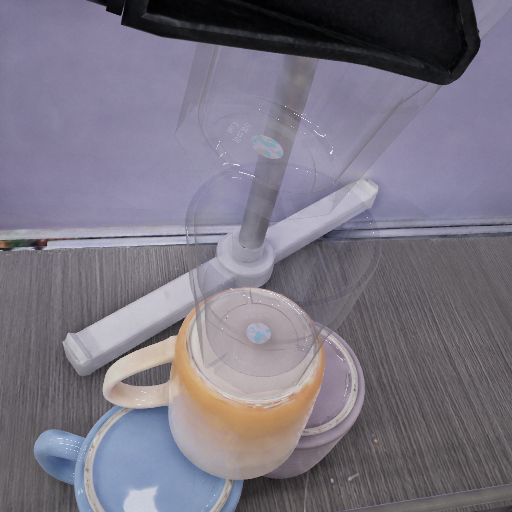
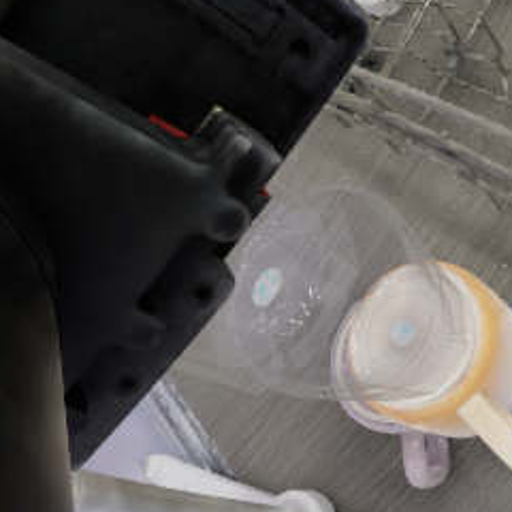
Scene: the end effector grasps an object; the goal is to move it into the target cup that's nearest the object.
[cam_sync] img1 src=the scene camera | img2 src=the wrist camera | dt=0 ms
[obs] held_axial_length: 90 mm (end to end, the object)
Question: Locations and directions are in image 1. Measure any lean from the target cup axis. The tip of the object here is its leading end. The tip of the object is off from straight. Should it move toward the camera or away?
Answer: away
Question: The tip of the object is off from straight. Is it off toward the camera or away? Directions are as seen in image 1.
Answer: toward
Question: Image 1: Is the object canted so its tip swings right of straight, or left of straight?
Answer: Left
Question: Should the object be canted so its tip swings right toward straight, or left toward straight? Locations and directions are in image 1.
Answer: Right
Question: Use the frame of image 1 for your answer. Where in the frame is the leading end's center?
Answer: (261, 158)
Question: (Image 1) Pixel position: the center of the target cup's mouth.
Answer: (284, 226)
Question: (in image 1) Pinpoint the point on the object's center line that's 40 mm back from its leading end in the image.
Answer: (308, 67)
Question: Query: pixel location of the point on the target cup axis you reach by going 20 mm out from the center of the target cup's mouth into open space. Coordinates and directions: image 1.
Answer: (293, 191)
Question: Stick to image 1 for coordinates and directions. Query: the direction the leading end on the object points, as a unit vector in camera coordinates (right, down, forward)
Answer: [-0.38, 0.63, 0.67]
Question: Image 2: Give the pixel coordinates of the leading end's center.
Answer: (279, 294)
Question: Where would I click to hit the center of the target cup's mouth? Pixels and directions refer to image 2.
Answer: (315, 286)
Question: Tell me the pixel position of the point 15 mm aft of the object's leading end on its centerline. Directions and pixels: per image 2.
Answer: (245, 274)
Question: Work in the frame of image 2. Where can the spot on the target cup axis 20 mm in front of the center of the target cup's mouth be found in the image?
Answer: (285, 270)
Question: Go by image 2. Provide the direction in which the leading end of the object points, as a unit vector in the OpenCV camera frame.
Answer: [0.83, 0.45, 0.32]
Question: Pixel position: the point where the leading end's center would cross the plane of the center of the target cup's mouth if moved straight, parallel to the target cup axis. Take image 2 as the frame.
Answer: (330, 318)
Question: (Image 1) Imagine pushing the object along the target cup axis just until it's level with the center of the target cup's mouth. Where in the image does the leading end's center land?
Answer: (250, 218)
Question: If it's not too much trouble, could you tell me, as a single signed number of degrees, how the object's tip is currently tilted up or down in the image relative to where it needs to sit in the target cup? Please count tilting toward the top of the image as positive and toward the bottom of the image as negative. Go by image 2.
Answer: -3°
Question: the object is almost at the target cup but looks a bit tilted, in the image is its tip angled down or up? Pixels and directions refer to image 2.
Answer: its tip is angled down.
